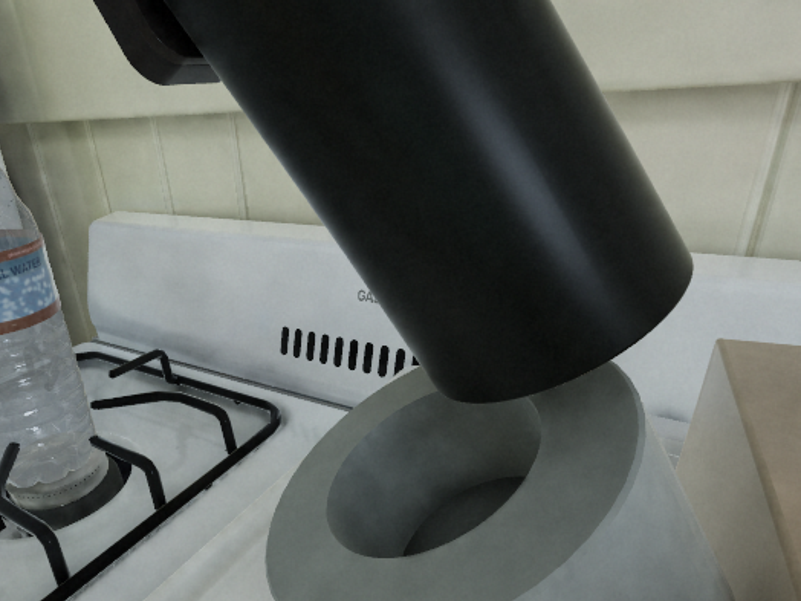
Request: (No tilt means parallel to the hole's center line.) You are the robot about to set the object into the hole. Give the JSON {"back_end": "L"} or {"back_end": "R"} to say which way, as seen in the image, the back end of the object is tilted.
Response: {"back_end": "L"}
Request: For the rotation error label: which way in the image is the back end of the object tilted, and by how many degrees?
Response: Left, 3.2°
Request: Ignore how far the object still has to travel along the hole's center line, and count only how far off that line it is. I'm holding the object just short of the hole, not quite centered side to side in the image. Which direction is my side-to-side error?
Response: Rightward.
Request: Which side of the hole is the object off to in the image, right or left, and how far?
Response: Right, 29 mm
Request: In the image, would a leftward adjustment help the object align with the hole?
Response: Yes
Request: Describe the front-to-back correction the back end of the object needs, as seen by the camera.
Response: Leaning toward the camera
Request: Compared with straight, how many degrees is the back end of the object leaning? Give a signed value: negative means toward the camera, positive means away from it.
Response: +3.6°
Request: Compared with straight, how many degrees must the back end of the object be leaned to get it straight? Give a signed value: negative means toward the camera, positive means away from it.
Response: -3.6°
